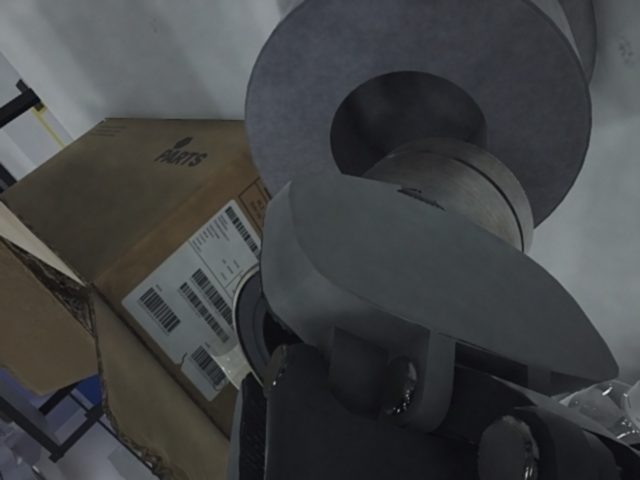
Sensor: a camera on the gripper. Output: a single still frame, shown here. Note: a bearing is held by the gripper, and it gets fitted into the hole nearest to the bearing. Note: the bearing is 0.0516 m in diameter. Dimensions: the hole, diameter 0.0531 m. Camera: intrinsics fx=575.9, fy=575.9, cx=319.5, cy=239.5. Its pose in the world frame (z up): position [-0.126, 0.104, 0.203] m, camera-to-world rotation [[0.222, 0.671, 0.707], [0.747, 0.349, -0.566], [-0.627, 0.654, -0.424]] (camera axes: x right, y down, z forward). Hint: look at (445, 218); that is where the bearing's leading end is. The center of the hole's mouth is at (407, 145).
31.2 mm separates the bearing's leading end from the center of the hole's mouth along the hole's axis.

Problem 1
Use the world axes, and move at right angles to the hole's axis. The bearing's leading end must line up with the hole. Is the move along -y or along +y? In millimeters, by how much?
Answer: 11.8 mm -y
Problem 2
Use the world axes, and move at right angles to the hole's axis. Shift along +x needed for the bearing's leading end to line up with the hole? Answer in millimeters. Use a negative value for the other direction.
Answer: -7.4
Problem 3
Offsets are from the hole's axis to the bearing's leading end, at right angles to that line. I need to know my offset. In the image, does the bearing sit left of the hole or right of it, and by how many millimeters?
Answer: Right of it, 14.2 mm
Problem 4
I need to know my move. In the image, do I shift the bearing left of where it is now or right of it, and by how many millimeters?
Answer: Left of it, 14.2 mm
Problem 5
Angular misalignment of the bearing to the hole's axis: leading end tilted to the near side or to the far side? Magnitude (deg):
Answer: 9 degrees to the far side
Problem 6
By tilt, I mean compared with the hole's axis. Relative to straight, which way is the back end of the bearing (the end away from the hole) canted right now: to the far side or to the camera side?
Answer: Camera side
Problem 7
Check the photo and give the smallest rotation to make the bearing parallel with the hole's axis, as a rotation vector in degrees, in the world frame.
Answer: [-19, 9, -8]
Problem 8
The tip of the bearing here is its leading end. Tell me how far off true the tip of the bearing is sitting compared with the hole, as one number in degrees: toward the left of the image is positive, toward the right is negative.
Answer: -20°
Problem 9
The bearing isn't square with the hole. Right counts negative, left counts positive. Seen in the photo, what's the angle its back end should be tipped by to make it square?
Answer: -20°
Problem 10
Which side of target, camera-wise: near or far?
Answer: Far.
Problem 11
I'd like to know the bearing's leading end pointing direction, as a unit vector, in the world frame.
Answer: [0.31, -0.18, -0.94]
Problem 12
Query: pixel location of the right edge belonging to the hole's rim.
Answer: (488, 150)
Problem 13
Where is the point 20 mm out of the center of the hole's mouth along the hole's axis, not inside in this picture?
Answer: (402, 179)
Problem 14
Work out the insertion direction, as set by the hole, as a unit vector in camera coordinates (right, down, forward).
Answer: [0.19, -0.65, 0.73]
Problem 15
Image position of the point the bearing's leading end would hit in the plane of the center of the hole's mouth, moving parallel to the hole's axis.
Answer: (448, 161)
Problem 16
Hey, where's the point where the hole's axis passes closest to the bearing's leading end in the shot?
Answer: (398, 200)
